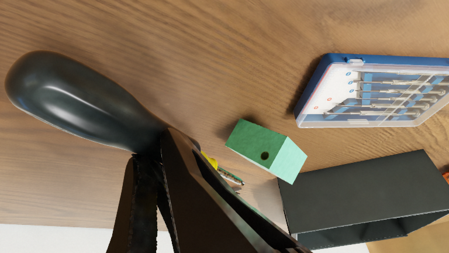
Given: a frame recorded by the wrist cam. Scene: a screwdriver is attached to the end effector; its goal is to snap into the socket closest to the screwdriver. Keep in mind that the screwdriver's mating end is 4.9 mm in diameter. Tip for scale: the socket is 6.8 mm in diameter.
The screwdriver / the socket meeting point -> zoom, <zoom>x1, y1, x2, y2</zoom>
<zoom>190, 130, 300, 240</zoom>
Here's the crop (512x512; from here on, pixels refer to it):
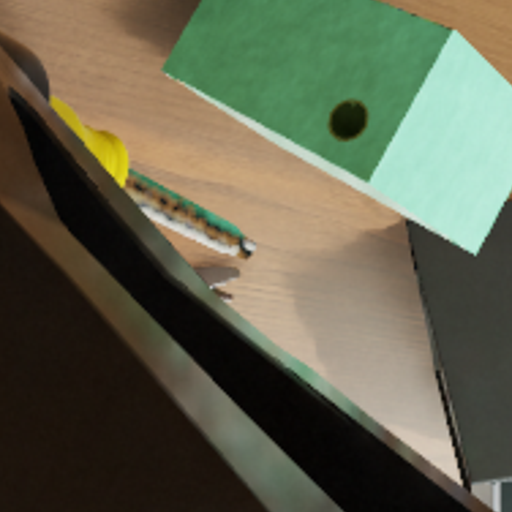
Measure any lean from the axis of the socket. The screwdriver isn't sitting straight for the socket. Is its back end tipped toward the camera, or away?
Toward
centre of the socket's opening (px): (348, 120)
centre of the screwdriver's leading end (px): (252, 250)
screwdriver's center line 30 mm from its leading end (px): (162, 205)
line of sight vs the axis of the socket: 34°
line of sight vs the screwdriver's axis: 28°
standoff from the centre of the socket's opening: 10.7 mm
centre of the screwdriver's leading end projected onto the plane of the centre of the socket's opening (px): (285, 267)
